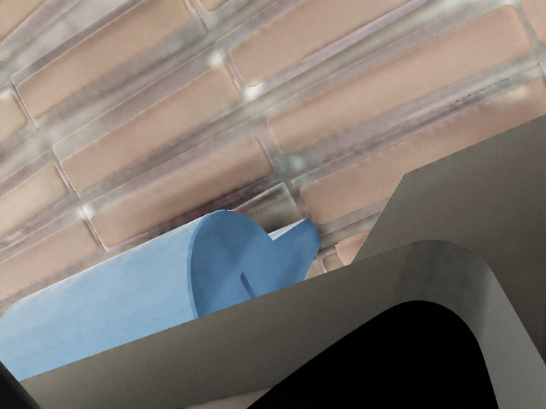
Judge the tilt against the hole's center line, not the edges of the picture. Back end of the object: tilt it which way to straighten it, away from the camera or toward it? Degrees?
Away from the camera, 6°
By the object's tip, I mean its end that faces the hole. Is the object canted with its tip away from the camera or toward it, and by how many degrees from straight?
Tip away from the camera, 6°
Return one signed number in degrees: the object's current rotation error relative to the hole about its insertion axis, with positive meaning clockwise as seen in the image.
-12
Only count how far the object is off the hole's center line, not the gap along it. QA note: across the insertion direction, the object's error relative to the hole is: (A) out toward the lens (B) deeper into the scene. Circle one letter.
A
